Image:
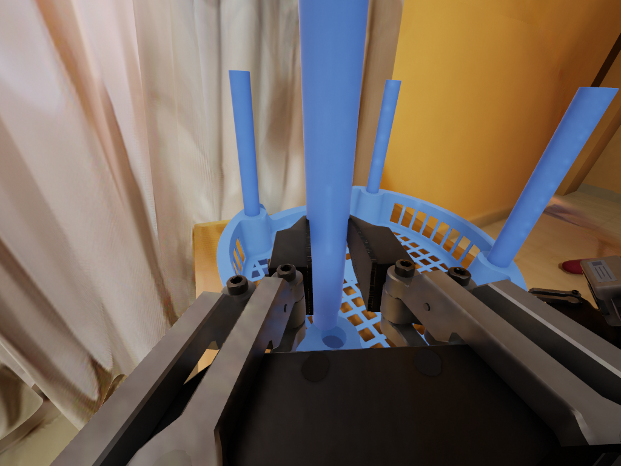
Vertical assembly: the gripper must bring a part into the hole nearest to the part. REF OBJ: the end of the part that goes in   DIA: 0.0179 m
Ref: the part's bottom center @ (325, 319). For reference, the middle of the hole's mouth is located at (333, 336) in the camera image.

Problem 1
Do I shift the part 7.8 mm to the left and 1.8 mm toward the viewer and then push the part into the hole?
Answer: No. That move goes the wrong way. Swing the part's tail end 3° to the right and 6° away from the viewer, pivoting on its bottom. Shift the part 7.8 mm to the right and 1.8 mm toward the viewer. Then push it straight in.
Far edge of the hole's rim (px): (335, 325)
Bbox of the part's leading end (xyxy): [312, 308, 337, 331]
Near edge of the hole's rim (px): (332, 348)
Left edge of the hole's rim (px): (321, 334)
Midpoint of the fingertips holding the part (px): (325, 219)
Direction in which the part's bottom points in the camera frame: [0.02, 0.79, 0.61]
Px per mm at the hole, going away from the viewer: 1.2
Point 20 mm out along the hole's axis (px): (336, 318)
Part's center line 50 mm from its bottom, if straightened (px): (331, 265)
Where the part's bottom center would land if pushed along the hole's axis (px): (323, 332)
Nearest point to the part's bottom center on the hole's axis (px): (335, 323)
